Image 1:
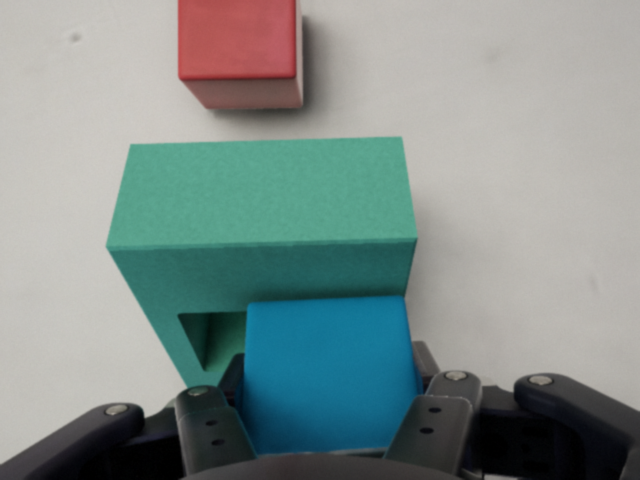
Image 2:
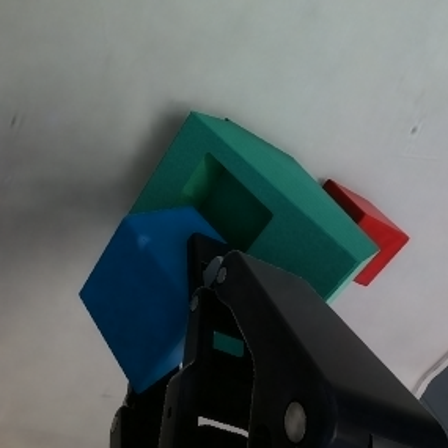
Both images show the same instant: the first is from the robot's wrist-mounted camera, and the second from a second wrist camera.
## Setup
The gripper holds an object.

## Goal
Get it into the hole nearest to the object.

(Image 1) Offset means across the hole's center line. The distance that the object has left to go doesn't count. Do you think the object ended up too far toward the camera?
Yes
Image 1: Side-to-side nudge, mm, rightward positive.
-25 mm
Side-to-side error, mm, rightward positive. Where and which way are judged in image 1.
25 mm
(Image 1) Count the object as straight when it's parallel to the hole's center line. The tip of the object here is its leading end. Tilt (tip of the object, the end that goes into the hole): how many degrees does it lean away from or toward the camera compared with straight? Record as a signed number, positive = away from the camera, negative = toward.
4°
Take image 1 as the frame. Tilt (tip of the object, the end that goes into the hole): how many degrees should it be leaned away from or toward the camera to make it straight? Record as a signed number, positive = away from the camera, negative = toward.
-4°
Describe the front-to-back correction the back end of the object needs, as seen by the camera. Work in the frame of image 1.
Leaning away from the camera
